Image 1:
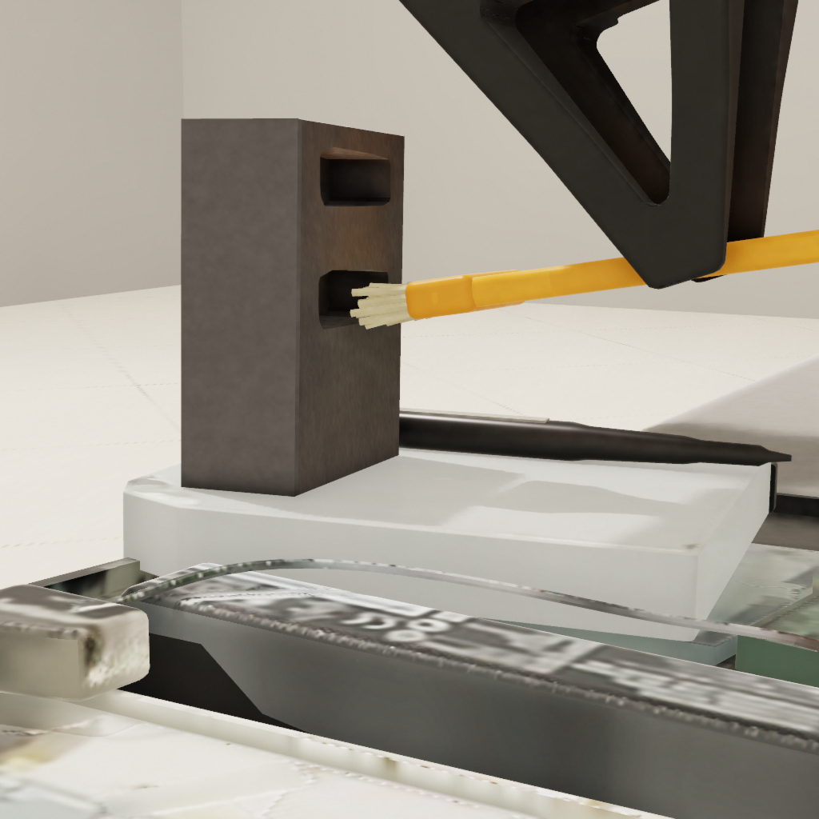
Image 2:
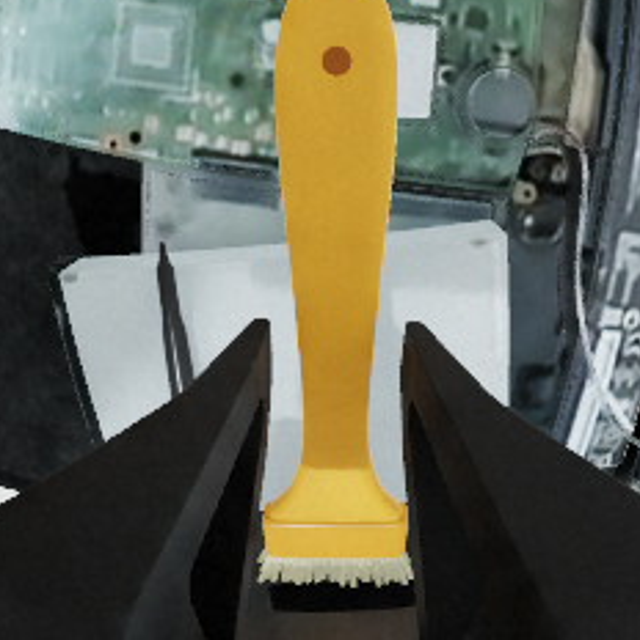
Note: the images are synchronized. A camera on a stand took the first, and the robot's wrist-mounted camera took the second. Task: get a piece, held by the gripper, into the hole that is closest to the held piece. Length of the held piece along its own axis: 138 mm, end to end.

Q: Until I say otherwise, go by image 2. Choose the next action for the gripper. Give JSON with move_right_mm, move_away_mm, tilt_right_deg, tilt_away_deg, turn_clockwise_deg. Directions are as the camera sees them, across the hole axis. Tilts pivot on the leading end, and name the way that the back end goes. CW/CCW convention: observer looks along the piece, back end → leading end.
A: {"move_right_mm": 2.1, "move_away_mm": -1.7, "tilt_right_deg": -5, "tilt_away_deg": 10, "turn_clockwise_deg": 0}
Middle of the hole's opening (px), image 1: (355, 296)
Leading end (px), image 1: (388, 304)
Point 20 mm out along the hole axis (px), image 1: (444, 299)
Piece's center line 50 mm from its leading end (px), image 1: (610, 273)
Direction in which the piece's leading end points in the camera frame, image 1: [-0.89, 0.09, 0.44]
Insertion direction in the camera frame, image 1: [-0.94, -0.06, 0.33]
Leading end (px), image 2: (335, 575)
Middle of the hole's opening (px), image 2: (347, 595)
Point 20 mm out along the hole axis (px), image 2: (339, 541)
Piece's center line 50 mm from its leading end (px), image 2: (336, 434)
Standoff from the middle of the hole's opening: 6.6 mm
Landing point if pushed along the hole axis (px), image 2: (338, 592)
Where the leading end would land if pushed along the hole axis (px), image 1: (359, 303)
